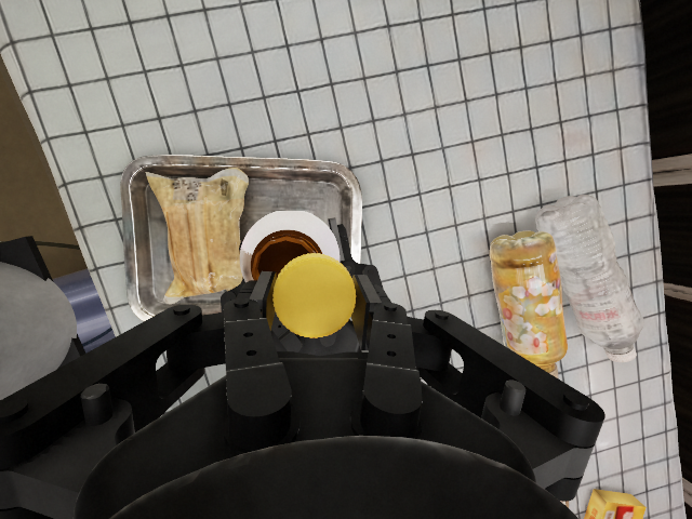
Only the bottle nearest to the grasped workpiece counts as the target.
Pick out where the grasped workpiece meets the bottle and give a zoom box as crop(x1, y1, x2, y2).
crop(200, 180, 420, 400)
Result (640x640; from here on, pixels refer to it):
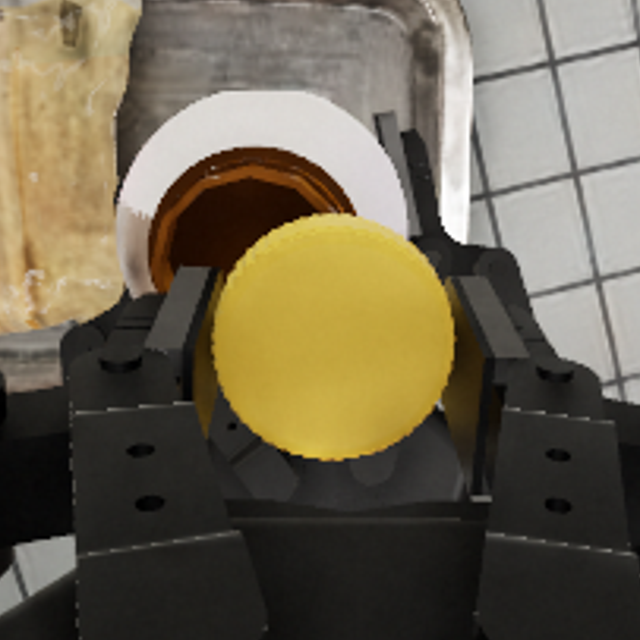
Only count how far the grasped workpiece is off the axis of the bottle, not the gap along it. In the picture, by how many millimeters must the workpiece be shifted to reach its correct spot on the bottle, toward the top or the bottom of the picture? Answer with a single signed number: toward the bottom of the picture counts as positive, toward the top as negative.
-10.1 mm
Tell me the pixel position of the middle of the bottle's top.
(251, 266)
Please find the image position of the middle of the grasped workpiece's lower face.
(333, 327)
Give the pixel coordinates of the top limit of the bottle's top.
(248, 169)
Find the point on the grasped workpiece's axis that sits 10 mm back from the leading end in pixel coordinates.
(335, 341)
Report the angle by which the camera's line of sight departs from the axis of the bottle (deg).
11 degrees
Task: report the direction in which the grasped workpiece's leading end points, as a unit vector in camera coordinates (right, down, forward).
[-0.12, -0.14, 0.98]
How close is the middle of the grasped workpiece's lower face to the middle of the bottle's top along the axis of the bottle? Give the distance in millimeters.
Can't tell exactly when looking along the axis: probably 0 to 11 mm. A side view would settle it.
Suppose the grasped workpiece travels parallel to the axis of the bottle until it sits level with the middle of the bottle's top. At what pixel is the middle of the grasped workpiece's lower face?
(333, 320)
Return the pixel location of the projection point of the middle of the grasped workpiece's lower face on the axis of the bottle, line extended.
(249, 271)
